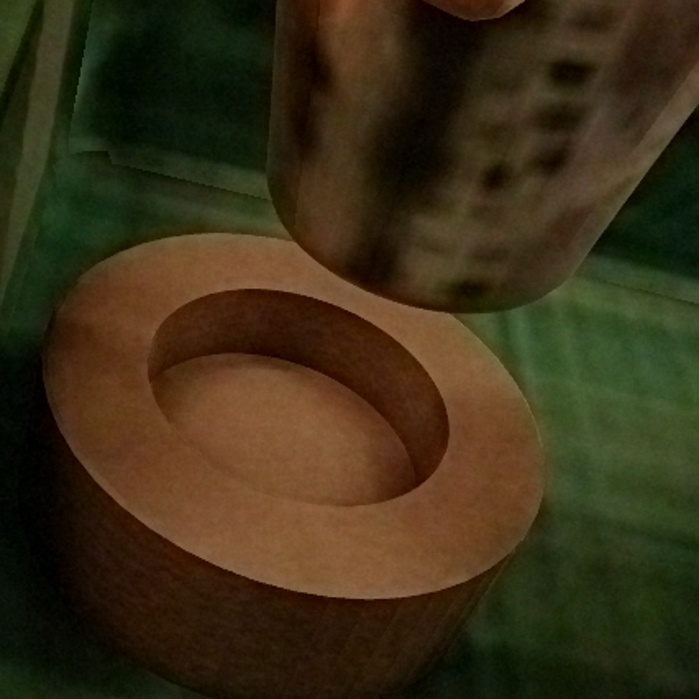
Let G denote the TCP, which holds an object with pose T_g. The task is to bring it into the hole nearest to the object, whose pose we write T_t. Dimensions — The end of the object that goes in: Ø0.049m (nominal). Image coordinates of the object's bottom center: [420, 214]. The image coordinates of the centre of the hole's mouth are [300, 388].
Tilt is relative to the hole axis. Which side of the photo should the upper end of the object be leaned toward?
The right.

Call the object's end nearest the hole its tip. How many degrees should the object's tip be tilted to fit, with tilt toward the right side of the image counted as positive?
-3°

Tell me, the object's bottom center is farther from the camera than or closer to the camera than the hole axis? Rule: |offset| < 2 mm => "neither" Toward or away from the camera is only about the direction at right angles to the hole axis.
closer

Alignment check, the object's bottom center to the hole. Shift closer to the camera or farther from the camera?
farther

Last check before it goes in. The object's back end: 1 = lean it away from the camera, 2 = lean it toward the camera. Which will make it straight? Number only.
1

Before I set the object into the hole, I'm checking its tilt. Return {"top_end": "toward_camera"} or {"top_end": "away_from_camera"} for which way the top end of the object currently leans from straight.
{"top_end": "toward_camera"}

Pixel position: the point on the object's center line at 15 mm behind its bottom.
[453, 122]

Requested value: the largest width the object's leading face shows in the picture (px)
315

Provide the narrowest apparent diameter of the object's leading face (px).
180

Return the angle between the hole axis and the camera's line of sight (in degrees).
51

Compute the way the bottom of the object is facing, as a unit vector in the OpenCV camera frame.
[-0.15, 0.67, 0.73]

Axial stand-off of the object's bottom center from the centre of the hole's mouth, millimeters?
46.4 mm

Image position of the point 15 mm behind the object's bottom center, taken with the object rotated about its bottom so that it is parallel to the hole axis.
[460, 120]

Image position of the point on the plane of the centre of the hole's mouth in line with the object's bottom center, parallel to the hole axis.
[321, 444]
